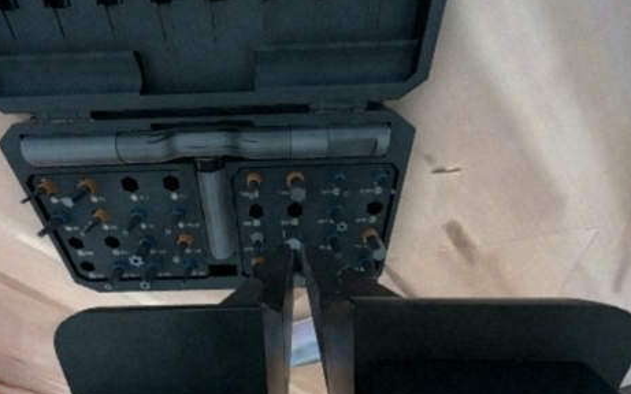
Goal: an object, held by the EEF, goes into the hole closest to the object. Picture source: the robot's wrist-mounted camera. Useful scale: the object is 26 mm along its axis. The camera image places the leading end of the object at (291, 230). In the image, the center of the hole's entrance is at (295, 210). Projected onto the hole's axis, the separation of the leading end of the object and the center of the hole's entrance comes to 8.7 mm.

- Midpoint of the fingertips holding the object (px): (294, 258)
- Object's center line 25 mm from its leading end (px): (296, 272)
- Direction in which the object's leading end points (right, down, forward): [-0.02, -0.57, 0.82]
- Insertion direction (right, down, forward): [0.00, -0.51, 0.86]
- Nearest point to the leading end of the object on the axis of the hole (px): (296, 220)
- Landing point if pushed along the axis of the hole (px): (289, 219)
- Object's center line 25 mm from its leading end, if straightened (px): (295, 269)

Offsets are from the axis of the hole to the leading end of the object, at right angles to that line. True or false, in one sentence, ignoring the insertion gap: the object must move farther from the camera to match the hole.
False, it must not move farther from the camera.

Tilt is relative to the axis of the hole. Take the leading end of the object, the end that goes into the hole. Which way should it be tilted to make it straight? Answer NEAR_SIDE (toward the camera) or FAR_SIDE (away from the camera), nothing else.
FAR_SIDE

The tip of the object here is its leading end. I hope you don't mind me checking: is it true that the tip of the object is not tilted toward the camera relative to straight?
No
